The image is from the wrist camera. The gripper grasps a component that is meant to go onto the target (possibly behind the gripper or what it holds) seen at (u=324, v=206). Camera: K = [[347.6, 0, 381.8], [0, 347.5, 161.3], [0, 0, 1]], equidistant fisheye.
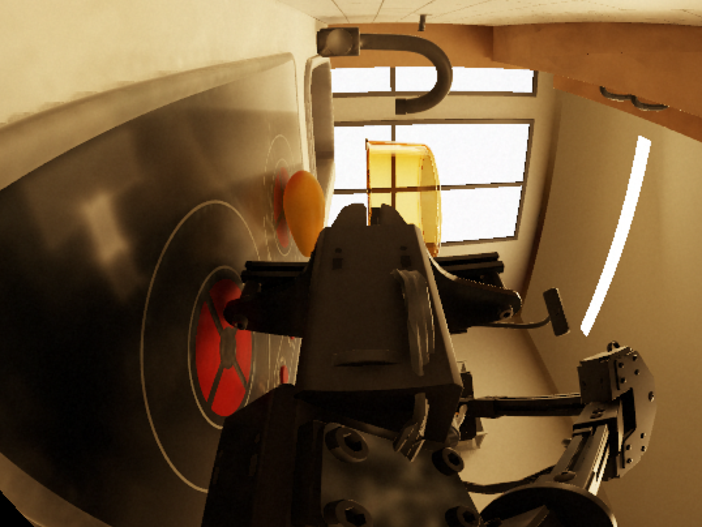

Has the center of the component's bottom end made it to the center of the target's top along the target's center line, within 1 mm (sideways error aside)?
No

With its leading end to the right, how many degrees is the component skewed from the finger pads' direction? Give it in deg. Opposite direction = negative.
-90
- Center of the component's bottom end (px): (367,208)
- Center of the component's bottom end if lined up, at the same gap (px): (367,205)

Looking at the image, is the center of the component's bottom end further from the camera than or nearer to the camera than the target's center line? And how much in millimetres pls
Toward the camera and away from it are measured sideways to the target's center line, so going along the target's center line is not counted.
Hard to tell from this view: probably between 17 mm nearer and 11 mm further. I'd look again from closer, or from another side.
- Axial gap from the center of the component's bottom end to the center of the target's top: 26 mm
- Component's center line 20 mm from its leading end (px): (400,206)

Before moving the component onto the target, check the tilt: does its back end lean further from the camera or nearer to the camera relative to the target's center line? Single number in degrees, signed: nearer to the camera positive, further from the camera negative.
0
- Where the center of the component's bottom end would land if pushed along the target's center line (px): (324,209)

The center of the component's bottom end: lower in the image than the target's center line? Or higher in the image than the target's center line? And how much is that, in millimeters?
2 mm lower

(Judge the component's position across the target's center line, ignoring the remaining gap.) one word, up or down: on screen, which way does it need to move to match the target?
up
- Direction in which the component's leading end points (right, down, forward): [-1.00, 0.03, -0.05]
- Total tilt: 0°
